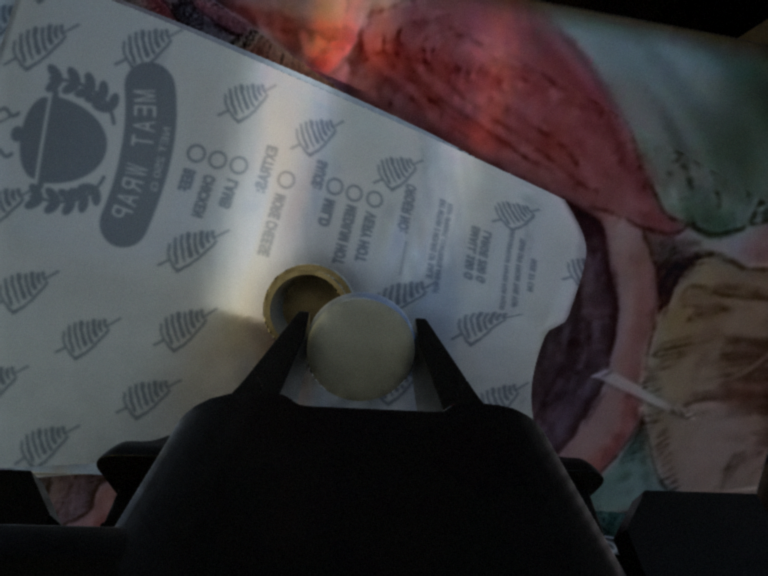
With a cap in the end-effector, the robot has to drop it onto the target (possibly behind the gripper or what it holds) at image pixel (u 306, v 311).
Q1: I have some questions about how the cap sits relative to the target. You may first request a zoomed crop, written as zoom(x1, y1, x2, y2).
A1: zoom(190, 200, 500, 510)
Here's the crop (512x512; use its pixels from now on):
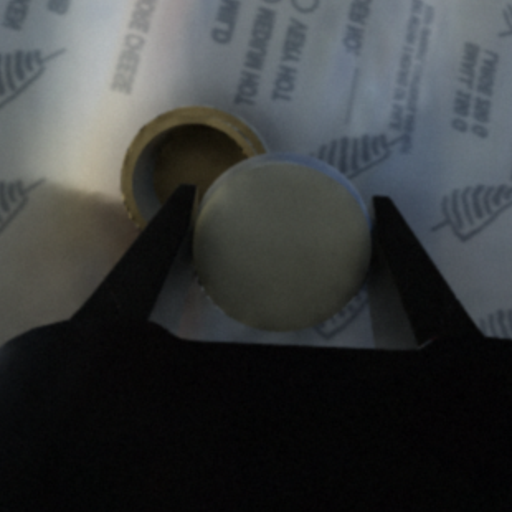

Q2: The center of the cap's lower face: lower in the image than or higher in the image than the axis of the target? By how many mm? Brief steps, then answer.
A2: Leading end at (282, 236), target at (193, 183)
Gap along the axis ≈ 16.3 mm
Pushed straight on, it lands at (283, 225)
Its miss has a component of 42.7 px toward the bottom of the picture
Scale that way ≈ 4.05 px/mm
Offset = 42.7 / 4.05 = 10.5 mm
Final answer: Lower, 10.5 mm

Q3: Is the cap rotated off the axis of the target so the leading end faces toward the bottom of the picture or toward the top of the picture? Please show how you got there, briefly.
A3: Leading end at (282, 236)
10 mm back along its center line: (282, 253)
If it were straight, that would be at (281, 244)
The difference has a component of 9.1 px toward the bottom of the picture
At about 4.74 px/mm, that's 9.1 / 4.74 = 1.9 mm
Its tail end leans asin(1.9 / 10) = 11° that way, so its leading end points toward the top of the picture
Final answer: Up

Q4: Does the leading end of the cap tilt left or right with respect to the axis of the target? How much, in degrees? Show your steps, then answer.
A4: Leading end at (282, 236)
10 mm back along its center line: (282, 253)
If it were straight, that would be at (281, 244)
The difference has a component of 0.8 px right
At about 4.78 px/mm, that's 0.8 / 4.78 = 0.2 mm
Its tail end leans asin(0.2 / 10) = 1° that way, so its leading end points left
Final answer: Left, 1°
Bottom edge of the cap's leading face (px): (282, 317)
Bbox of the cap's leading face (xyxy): [194, 151, 369, 317]
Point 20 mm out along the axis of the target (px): (179, 191)
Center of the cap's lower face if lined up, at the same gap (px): (182, 190)
